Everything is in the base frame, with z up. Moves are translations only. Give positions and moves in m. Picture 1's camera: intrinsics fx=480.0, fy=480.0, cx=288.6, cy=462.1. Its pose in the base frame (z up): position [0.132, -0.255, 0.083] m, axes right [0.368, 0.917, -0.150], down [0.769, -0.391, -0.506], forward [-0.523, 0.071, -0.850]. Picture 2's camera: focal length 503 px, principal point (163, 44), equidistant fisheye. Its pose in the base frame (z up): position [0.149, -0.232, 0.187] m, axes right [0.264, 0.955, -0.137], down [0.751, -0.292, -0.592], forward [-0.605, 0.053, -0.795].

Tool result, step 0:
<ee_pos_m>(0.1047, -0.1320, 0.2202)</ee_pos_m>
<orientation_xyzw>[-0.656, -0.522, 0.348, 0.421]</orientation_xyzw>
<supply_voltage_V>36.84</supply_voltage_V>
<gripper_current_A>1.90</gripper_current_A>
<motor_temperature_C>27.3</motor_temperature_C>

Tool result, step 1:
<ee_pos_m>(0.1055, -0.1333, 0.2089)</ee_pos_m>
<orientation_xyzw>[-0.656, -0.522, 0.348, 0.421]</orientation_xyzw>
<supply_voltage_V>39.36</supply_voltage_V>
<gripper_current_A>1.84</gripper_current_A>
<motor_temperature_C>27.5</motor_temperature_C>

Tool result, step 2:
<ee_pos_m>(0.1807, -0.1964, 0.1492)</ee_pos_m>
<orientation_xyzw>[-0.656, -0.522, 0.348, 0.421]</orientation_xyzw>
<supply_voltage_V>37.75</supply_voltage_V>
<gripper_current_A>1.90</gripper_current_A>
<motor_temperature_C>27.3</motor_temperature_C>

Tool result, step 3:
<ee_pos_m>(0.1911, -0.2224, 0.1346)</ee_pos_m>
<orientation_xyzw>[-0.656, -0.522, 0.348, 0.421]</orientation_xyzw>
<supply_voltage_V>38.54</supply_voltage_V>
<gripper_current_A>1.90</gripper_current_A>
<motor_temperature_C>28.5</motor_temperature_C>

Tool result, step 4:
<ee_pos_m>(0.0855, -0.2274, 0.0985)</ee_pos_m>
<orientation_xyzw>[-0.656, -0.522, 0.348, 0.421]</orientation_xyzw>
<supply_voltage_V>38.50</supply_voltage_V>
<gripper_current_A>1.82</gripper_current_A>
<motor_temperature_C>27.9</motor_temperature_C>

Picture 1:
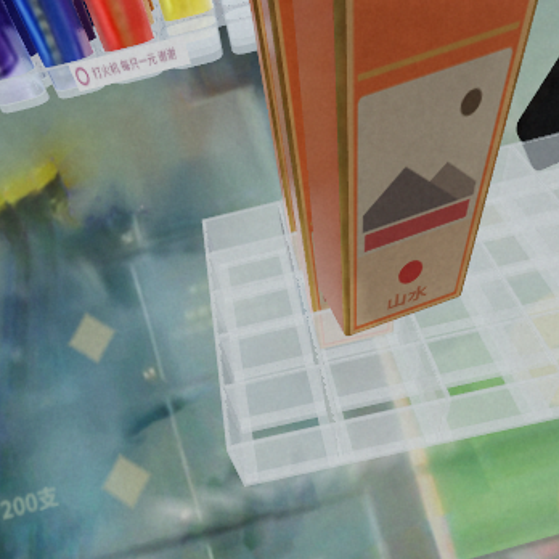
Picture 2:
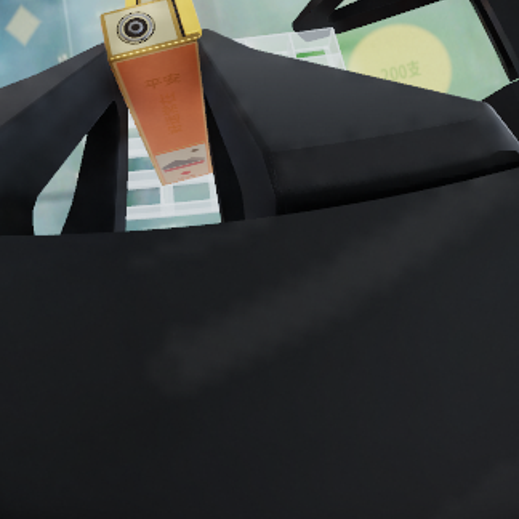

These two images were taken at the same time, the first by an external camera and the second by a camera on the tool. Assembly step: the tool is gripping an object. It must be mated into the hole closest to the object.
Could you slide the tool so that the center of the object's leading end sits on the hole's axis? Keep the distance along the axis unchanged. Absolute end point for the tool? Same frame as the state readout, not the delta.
(0.0850, -0.2276, 0.0985)
